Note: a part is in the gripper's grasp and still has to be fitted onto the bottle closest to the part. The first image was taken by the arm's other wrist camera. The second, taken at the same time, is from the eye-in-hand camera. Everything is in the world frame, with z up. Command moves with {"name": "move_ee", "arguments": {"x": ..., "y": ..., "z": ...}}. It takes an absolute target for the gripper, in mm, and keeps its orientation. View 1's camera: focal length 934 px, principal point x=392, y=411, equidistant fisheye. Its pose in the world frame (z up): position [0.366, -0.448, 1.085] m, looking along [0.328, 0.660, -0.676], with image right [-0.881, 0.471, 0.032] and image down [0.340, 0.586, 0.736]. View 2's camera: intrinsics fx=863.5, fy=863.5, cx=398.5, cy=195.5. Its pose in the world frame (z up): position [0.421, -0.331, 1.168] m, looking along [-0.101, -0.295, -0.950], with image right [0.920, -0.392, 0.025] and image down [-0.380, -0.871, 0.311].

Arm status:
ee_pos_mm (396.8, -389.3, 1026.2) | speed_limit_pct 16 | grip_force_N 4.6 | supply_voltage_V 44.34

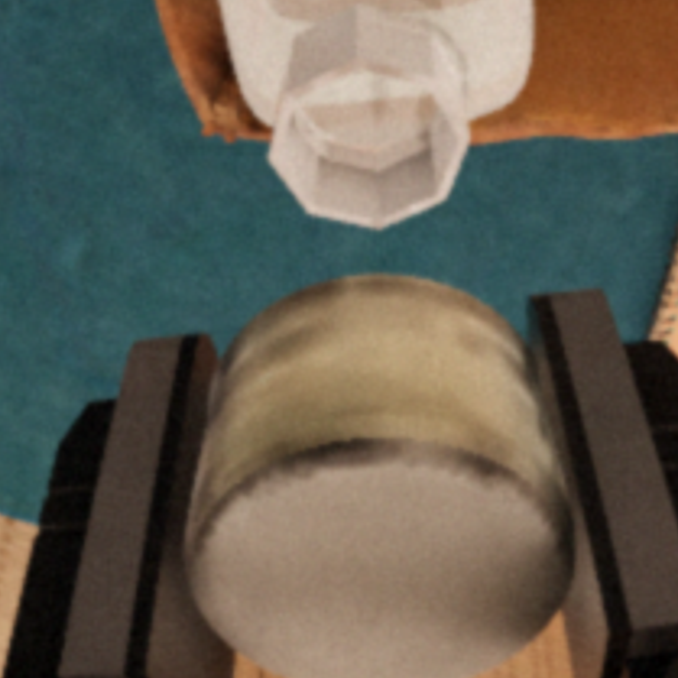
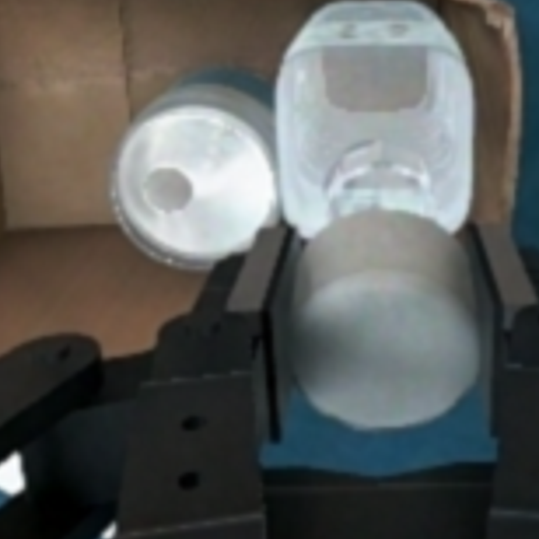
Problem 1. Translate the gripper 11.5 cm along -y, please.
{"name": "move_ee", "arguments": {"x": 396.8, "y": -504.3, "z": 1026.2}}

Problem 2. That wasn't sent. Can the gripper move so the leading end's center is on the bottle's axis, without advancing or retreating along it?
{"name": "move_ee", "arguments": {"x": 395.9, "y": -391.5, "z": 1026.2}}
